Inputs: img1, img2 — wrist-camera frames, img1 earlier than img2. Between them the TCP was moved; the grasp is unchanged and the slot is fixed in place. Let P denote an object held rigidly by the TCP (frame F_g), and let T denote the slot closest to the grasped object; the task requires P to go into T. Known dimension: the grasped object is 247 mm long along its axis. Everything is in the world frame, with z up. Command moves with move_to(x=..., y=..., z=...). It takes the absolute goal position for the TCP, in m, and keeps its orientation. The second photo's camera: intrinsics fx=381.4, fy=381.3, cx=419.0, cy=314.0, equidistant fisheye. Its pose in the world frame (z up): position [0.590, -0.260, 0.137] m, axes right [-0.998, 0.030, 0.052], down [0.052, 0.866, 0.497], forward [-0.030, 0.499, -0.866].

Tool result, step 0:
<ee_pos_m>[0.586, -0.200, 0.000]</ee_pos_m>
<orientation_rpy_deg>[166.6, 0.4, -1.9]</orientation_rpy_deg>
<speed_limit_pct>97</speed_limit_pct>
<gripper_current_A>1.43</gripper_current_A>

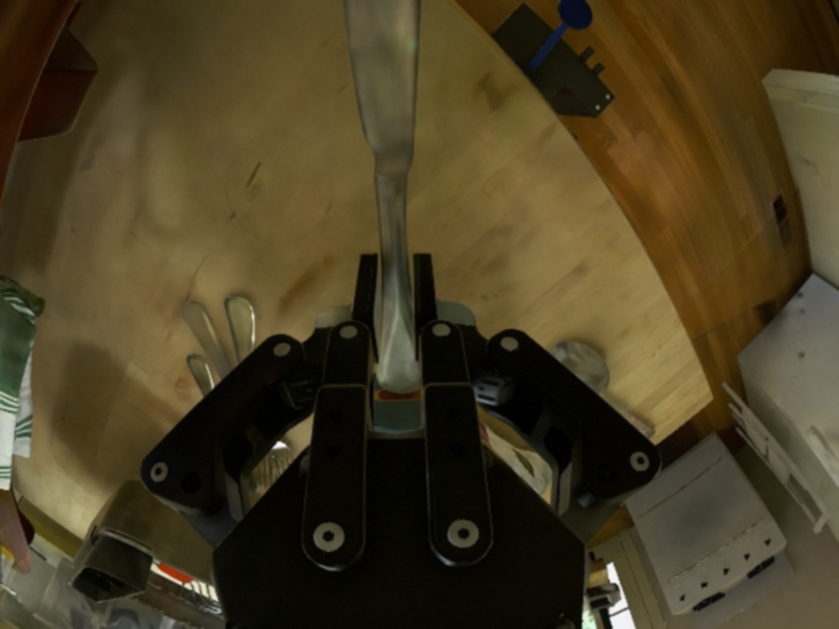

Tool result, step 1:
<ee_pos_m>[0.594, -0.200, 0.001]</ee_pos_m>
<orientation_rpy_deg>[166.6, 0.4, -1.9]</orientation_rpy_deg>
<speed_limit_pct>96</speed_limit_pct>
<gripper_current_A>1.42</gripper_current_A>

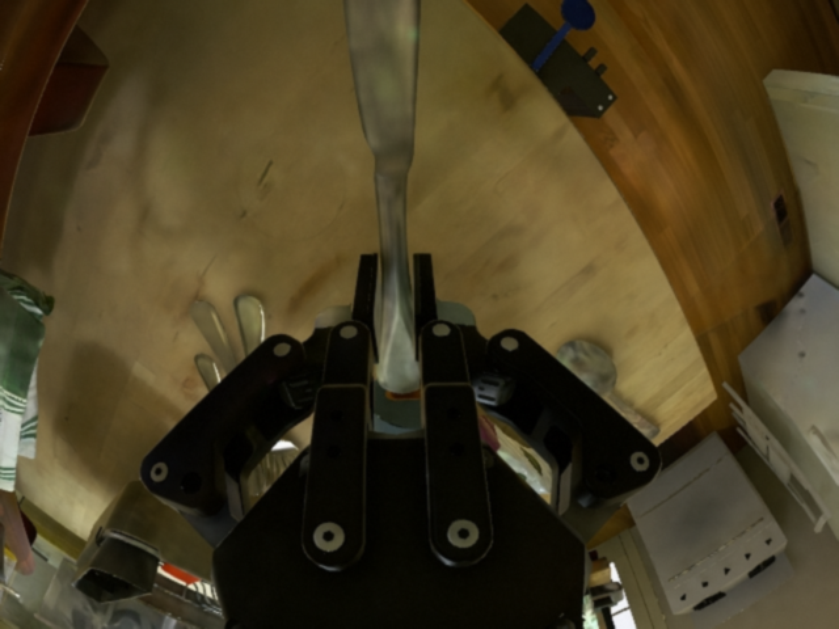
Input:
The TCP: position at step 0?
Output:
[0.586, -0.200, 0.000]
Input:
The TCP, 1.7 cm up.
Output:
move_to(x=0.594, y=-0.200, z=0.018)
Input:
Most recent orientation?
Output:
[166.6, 0.4, -1.9]
